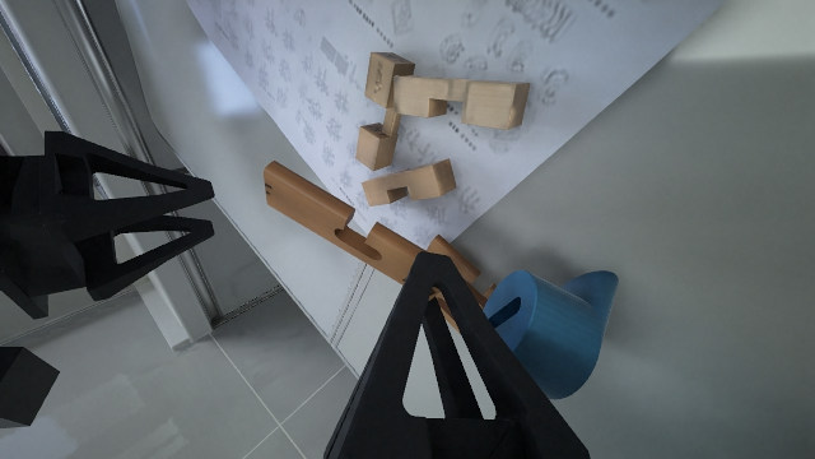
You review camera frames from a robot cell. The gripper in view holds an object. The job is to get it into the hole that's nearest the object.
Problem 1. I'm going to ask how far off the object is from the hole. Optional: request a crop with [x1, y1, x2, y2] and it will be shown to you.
[210, 79, 590, 459]
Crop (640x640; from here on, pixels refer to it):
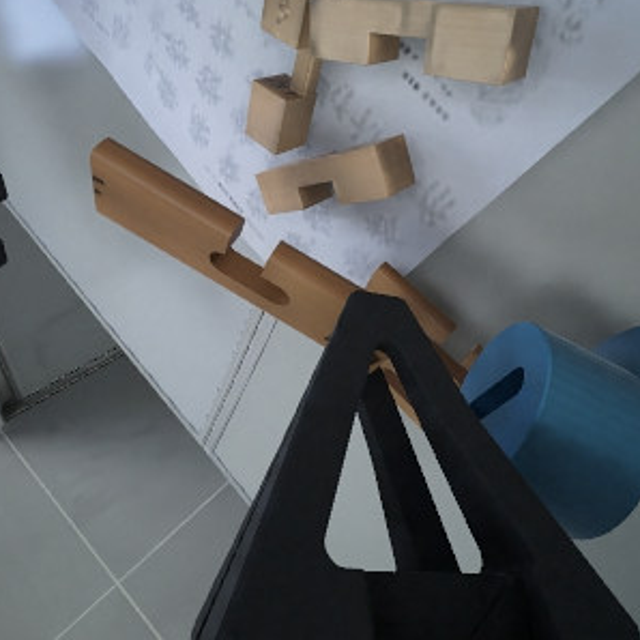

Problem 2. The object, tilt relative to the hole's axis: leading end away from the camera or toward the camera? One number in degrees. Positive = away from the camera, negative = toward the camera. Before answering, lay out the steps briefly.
If it were straight, the object would be seen about 77° from end-on
It's seen about 78° from end-on
Its rear end leans 78 - 77 = 1° away from the camera, so its leading end points toward the camera
Answer: -1

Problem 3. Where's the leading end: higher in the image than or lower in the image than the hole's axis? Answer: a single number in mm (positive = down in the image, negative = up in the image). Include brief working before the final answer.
Leading end at [390, 348], hole at [492, 398]
Gap along the axis ≈ 31.9 mm
Pushed straight in, it lands at [492, 399]
Its miss has a component of 1.0 px down in the image
Scale that way ≈ 3.61 px/mm
Offset = 1.0 / 3.61 = 0.3 mm
Answer: 0.3

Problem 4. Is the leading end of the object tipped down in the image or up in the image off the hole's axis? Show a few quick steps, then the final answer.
Leading end at [390, 348]
50 mm back along its center line: [235, 255]
If it were straight, that would be at [229, 265]
The difference has a component of 11.8 px up in the image
At about 3.66 px/mm, that's 11.8 / 3.66 = 3.2 mm
Its rear end leans asin(3.2 / 50) = 4° that way, so its leading end points down in the image
Answer: Down

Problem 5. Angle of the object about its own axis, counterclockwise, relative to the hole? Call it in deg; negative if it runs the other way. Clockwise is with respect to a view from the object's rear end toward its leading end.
-8
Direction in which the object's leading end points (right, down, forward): [0.86, 0.51, 0.01]
